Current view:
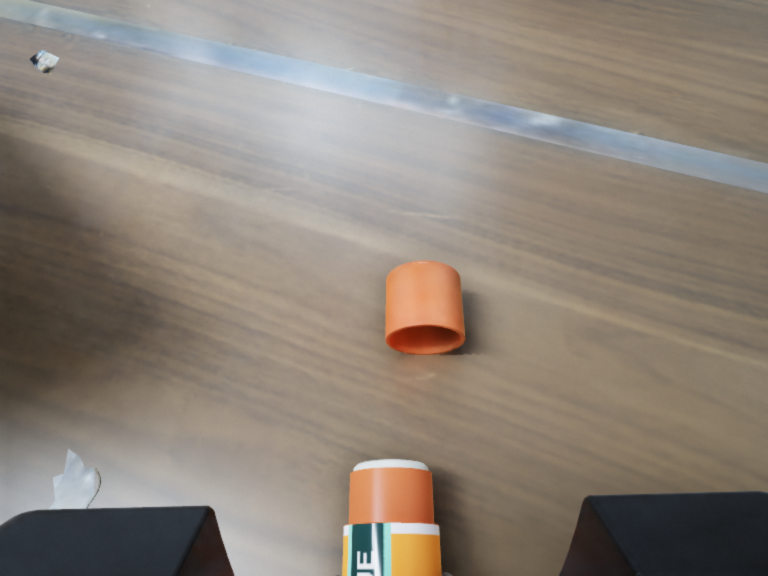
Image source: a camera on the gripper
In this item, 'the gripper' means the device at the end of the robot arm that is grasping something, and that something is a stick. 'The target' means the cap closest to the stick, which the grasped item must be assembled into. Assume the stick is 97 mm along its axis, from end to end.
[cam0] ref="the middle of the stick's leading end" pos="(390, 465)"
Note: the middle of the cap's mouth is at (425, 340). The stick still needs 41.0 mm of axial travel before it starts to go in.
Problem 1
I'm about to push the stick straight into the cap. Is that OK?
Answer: Not yet. Shift the stick 12 mm to the right. Then slide it straight in.

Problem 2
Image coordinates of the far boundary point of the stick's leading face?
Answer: (392, 471)

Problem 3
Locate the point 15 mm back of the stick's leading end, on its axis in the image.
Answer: (391, 519)

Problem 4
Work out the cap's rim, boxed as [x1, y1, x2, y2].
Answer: [389, 326, 462, 353]

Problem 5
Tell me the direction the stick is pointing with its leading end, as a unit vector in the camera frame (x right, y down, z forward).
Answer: [0.00, -0.87, 0.49]

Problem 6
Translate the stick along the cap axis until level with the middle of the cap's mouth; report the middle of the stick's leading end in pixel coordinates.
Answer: (391, 340)

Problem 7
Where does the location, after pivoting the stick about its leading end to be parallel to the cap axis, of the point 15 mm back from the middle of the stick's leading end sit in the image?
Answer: (390, 519)

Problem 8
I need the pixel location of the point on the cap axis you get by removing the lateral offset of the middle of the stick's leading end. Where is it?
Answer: (429, 465)
